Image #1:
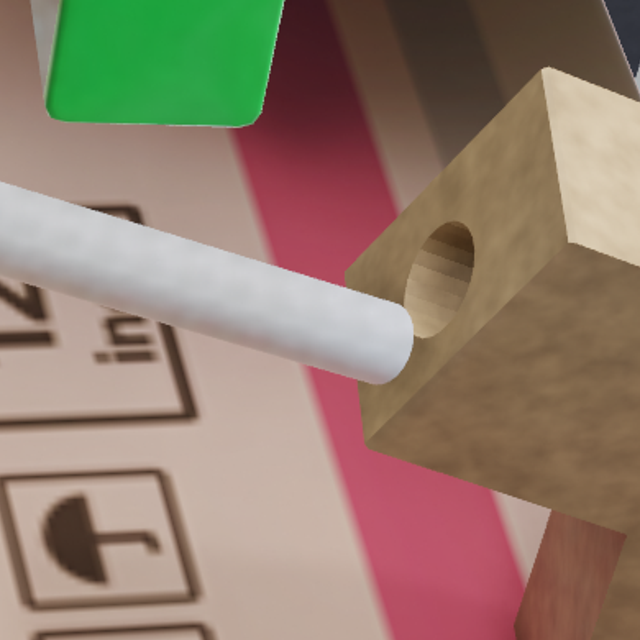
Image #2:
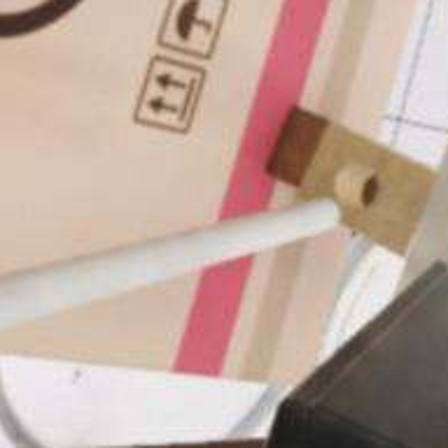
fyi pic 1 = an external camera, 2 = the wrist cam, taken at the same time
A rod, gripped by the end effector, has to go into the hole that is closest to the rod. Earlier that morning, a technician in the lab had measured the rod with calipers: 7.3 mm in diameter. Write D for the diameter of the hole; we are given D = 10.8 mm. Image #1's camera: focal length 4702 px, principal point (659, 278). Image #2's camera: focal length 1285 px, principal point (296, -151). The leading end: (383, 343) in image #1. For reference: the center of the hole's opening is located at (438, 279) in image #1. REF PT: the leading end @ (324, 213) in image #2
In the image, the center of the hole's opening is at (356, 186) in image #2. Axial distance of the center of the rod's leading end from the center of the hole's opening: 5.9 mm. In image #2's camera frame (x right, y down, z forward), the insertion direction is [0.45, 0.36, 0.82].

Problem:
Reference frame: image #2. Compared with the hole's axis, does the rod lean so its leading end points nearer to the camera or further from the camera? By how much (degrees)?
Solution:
6 degrees further

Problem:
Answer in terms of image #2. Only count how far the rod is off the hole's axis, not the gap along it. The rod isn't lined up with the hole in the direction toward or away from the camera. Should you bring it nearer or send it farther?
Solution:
Nearer

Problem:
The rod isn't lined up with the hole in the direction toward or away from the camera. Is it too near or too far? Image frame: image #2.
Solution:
Too far

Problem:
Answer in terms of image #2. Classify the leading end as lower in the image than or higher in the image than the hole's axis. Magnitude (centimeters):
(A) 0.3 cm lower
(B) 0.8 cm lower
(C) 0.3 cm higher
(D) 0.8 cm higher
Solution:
B

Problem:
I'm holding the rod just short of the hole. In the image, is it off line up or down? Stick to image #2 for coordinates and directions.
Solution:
down

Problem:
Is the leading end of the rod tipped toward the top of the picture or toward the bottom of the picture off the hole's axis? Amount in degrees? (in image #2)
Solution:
11 degrees up

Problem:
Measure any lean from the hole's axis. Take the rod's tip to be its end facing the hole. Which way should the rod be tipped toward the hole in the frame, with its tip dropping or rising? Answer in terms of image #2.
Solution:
dropping

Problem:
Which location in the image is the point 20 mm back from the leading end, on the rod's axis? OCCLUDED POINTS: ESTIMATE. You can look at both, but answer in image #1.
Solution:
(213, 292)

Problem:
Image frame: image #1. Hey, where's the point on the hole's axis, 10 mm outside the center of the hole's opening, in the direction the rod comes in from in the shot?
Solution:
(344, 245)

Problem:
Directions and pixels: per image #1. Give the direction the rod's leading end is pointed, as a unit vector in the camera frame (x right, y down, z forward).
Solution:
[0.67, 0.22, 0.70]

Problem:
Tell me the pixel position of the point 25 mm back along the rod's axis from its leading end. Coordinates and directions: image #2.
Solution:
(278, 226)

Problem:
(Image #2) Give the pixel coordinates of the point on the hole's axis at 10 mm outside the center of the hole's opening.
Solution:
(337, 179)

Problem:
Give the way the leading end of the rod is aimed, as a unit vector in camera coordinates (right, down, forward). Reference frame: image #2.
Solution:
[0.41, 0.15, 0.90]

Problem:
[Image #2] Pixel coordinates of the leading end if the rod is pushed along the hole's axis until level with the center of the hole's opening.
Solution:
(335, 216)

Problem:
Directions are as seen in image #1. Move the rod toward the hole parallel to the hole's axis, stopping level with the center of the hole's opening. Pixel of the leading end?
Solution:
(439, 362)
